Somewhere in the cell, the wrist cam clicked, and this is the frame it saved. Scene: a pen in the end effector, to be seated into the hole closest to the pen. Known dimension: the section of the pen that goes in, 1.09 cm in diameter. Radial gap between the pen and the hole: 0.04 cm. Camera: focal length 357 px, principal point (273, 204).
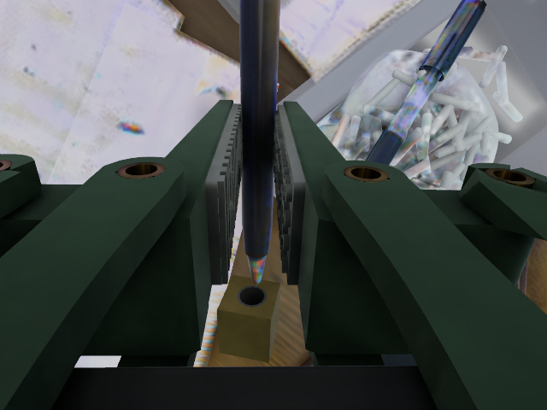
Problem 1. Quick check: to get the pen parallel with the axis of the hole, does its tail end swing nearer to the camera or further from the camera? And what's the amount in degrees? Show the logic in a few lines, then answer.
If it were straight, the pen would be seen about 46° from end-on
It's seen about 47° from end-on
Its tail end leans 47 - 46 = 1° further from the camera, so its leading end points nearer to the camera
So: Nearer, 1°
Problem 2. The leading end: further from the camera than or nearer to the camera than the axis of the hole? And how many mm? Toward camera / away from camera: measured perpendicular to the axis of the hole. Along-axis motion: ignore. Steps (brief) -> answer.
Leading end at (256, 283), hole at (252, 295)
Gap along the axis ≈ 11.2 mm
Pushed straight in, it lands at (256, 301)
Its miss has a component of 6.0 px nearer to the camera
Scale that way ≈ 1.61 px/mm
Offset = 6.0 / 1.61 = 3.7 mm
So: Nearer, 3.7 mm
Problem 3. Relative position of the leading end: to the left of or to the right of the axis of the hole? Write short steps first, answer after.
Leading end at (256, 283), hole at (252, 295)
Gap along the axis ≈ 11.2 mm
Pushed straight in, it lands at (256, 301)
Its miss has a component of 4.2 px to the right
Scale that way ≈ 2.17 px/mm
Offset = 4.2 / 2.17 = 1.9 mm
So: Right
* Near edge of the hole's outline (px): (251, 305)
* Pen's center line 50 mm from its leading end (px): (257, 181)
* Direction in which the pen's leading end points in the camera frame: [-0.03, 0.87, 0.50]
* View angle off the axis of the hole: 45°
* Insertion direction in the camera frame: [-0.03, 0.86, 0.52]
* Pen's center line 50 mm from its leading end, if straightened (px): (257, 183)
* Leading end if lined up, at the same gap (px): (252, 277)
